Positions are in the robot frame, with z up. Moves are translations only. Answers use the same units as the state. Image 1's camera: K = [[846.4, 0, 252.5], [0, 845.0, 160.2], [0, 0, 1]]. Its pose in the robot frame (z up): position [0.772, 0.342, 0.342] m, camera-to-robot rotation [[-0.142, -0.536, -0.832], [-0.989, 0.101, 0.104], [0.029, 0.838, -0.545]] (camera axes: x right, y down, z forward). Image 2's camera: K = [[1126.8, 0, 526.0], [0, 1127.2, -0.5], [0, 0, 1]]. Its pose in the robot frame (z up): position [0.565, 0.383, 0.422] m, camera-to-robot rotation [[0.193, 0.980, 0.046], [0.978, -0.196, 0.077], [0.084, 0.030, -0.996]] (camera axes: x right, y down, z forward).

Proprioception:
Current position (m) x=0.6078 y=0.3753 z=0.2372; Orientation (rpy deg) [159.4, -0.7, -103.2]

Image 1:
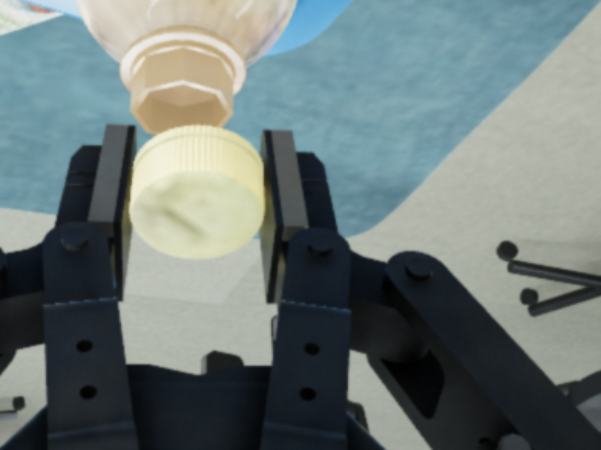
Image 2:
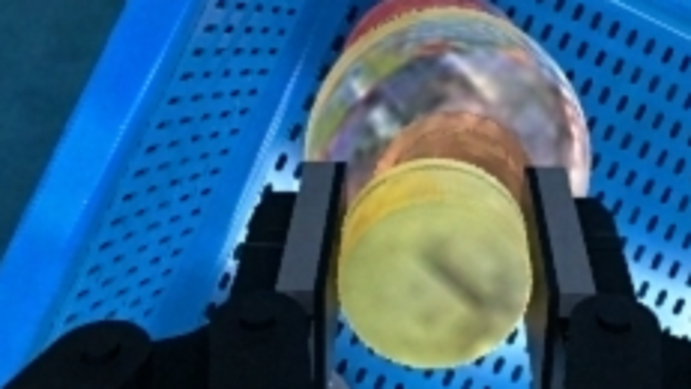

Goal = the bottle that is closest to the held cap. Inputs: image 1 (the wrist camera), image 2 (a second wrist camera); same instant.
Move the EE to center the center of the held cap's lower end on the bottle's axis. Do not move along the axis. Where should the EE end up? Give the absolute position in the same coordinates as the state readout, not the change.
x=0.6070 y=0.3797 z=0.2372
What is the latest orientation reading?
[159.4, -0.7, -103.2]
